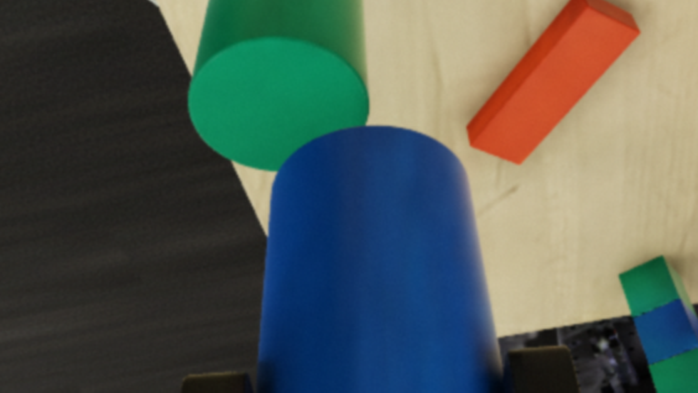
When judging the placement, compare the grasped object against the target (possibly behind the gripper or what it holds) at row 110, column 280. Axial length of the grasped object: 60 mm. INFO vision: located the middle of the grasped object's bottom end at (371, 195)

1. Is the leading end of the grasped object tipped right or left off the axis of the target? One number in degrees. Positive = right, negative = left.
0
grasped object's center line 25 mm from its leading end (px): (378, 346)
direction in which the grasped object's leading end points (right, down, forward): [-0.08, -0.65, 0.75]
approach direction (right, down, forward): [-0.08, -0.64, 0.76]

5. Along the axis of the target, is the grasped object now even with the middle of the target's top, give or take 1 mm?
no
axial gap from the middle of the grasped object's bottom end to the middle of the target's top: 18.0 mm
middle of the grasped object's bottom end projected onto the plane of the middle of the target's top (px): (366, 114)
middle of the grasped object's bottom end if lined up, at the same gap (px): (274, 192)
